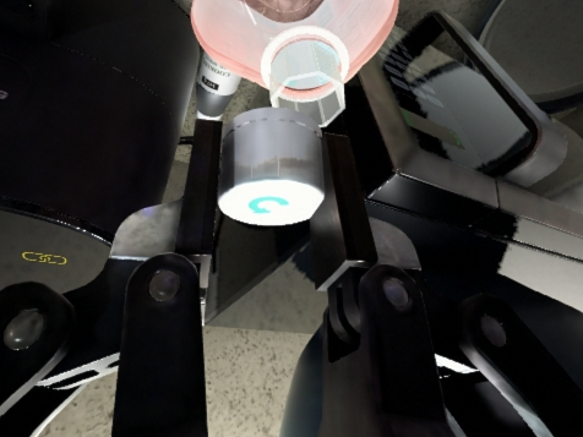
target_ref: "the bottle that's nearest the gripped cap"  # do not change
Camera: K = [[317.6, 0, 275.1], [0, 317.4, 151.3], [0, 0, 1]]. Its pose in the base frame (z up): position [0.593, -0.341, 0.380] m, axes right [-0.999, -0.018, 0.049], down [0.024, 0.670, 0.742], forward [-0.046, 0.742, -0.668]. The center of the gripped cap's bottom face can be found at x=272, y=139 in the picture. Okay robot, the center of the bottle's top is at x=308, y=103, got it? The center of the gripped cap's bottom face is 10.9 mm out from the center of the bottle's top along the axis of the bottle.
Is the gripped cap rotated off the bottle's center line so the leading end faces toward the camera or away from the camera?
toward
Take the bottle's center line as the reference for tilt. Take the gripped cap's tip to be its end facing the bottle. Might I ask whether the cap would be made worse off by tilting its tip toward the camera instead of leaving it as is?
Yes
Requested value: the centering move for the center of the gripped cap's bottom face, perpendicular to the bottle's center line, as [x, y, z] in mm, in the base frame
[-12.0, -5.1, 0.0]
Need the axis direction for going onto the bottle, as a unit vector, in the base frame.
[0.00, 0.00, -1.00]
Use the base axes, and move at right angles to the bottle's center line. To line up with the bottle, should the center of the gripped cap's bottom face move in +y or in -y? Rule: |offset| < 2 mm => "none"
-y
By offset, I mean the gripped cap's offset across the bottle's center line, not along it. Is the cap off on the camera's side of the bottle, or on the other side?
the other side
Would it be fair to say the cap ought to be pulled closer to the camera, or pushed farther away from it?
pulled
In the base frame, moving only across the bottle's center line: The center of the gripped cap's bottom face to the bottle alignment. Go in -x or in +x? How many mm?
-x, 12 mm
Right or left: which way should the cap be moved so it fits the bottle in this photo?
right
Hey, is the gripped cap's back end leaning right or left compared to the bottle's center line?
left
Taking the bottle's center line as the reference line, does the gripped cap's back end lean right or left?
left
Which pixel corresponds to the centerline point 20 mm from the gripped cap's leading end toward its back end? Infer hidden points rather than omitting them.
x=273, y=196
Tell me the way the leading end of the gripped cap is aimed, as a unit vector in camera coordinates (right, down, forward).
[-0.01, -0.83, 0.56]
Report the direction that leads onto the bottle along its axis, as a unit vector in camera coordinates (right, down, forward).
[-0.05, -0.74, 0.67]
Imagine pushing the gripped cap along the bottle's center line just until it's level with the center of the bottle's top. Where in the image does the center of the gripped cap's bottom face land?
x=271, y=116
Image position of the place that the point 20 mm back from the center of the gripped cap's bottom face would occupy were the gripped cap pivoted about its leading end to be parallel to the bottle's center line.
x=275, y=191
